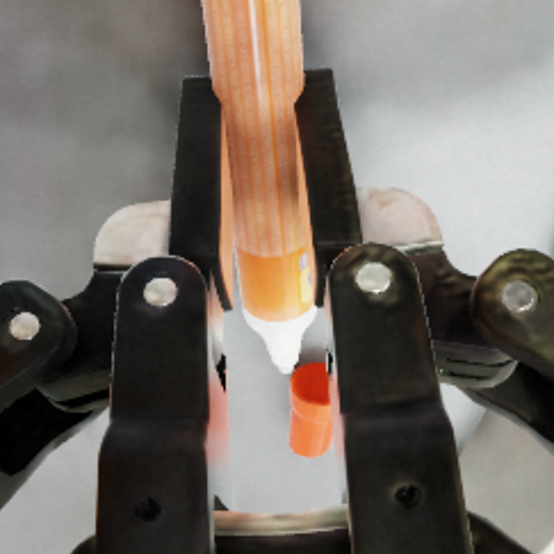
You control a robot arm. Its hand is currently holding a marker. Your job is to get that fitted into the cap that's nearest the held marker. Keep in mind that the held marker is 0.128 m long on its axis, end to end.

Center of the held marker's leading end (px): (286, 369)
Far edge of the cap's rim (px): (322, 364)
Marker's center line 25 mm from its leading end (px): (279, 305)
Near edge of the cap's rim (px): (317, 402)
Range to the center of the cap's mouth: 17.3 cm
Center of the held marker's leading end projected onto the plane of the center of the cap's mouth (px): (285, 373)
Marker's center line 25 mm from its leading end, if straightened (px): (294, 299)
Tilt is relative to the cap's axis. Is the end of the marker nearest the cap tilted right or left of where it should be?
right
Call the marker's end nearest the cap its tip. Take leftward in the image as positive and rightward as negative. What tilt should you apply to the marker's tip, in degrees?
6.8°
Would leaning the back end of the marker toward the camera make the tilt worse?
Yes
